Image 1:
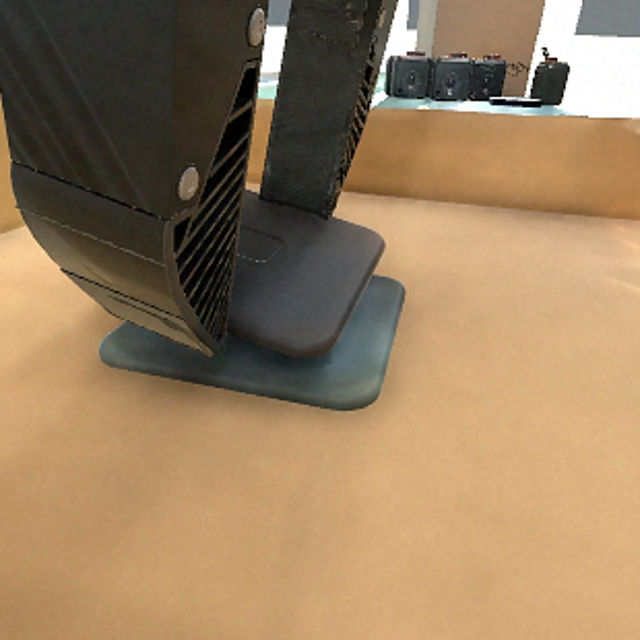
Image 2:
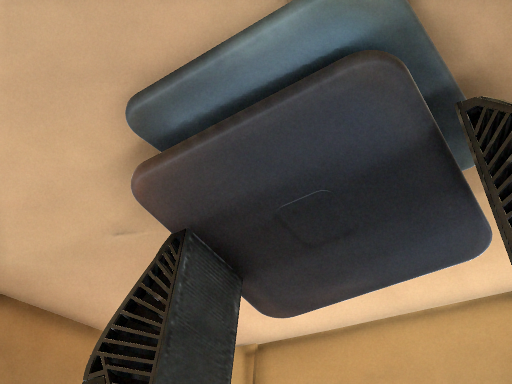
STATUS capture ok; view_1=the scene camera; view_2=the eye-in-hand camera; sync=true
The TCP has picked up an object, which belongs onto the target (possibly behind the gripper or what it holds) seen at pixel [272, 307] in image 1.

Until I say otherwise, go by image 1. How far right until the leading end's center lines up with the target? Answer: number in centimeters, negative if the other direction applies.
0.7
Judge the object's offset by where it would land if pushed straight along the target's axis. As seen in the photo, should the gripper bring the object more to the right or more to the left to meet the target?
It should bring it more to the right.
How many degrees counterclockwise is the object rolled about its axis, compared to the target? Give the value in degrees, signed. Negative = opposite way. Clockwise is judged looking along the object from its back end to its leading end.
-3
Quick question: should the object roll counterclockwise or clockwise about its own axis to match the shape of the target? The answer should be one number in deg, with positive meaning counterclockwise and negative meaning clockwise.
3
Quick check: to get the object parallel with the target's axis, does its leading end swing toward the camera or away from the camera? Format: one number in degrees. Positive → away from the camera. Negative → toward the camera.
-9
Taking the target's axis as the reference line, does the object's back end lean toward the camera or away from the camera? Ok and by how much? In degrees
toward, 9°
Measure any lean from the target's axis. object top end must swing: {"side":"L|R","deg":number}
{"side":"L","deg":8}
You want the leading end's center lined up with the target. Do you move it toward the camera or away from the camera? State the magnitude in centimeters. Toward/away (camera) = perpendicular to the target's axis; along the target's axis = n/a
toward, 1.0 cm
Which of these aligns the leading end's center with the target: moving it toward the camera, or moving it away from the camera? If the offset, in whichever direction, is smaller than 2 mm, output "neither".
toward
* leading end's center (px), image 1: (247, 251)
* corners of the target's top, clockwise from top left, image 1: (79, 351), (214, 251), (408, 276), (375, 406)
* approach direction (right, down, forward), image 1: [-0.04, 0.89, 0.46]
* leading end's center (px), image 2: (315, 211)
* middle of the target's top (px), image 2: (313, 141)
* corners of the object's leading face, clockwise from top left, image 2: (115, 175), (389, 33), (500, 244), (271, 318)
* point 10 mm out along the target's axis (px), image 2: (315, 171)
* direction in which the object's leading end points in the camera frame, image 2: [0.04, -0.69, 0.72]
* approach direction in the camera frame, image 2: [0.01, -0.83, 0.56]
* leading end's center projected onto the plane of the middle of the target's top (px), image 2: (313, 168)
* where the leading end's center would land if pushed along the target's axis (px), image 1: (249, 294)
